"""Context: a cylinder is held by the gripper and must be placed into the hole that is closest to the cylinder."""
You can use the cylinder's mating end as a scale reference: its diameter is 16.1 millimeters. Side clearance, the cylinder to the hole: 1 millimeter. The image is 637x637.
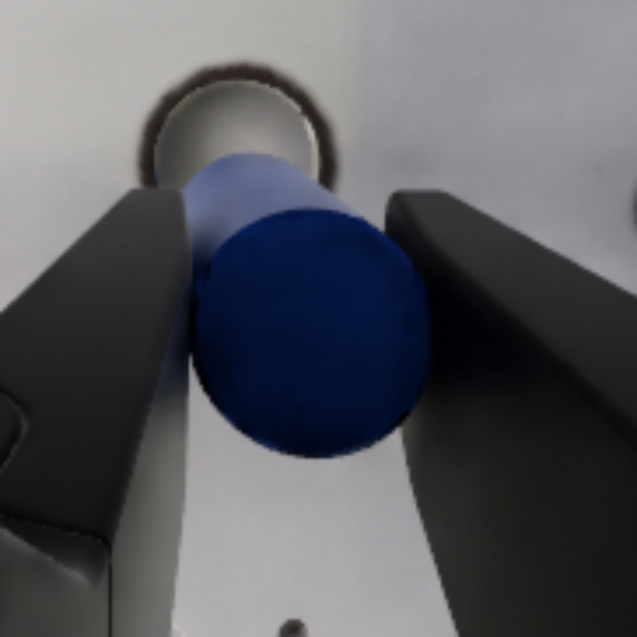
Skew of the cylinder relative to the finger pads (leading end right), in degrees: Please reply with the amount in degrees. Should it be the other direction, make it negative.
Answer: 0.6

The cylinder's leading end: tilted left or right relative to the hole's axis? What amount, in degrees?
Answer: 0.6° left

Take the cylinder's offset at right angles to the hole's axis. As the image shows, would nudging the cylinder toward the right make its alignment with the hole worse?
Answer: Yes

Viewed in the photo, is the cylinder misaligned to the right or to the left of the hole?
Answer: Right

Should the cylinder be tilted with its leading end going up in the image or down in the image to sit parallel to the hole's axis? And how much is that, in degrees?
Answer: 0.5° up

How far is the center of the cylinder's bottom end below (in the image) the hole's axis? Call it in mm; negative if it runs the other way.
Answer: 5.5

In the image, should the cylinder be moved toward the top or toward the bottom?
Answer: Top
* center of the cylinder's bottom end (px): [252, 233]
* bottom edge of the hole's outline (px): [237, 247]
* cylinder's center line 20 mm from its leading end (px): [271, 264]
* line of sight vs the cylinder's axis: 8.5°

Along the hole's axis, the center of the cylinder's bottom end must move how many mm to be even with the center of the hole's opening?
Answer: Hard to tell when looking along the axis: roughly 6 to 23 mm. A side view would help.
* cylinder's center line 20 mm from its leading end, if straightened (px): [269, 266]
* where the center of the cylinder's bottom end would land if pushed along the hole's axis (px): [242, 214]
